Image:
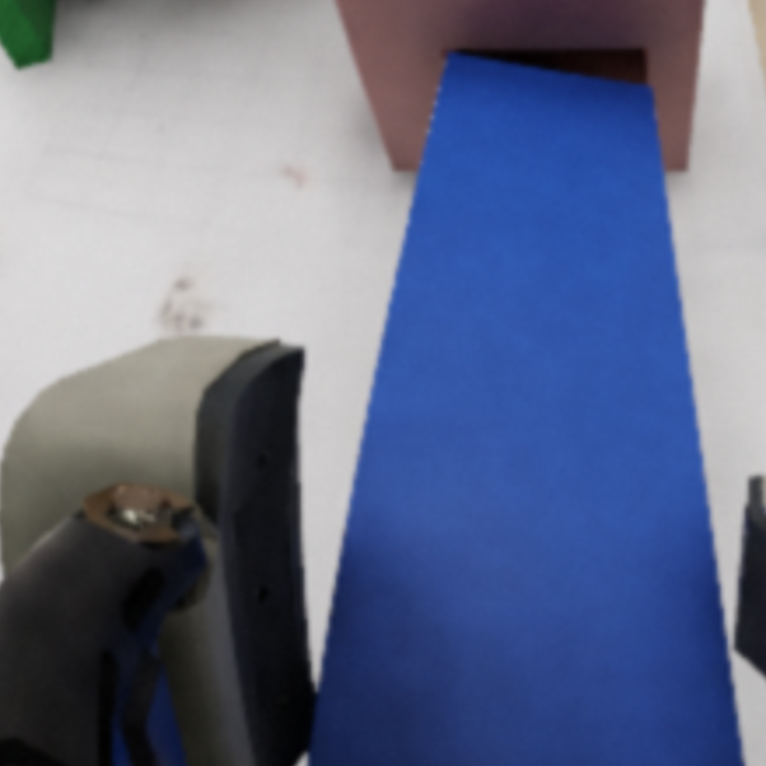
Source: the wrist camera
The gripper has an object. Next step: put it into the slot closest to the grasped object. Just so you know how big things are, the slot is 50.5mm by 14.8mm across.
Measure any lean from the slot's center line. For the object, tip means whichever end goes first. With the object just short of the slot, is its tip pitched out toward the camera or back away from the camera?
Back away from the camera
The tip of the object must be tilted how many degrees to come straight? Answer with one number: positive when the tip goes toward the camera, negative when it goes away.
+15.1°
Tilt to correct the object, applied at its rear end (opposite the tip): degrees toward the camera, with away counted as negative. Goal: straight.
-15.1°
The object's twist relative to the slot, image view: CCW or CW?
CW
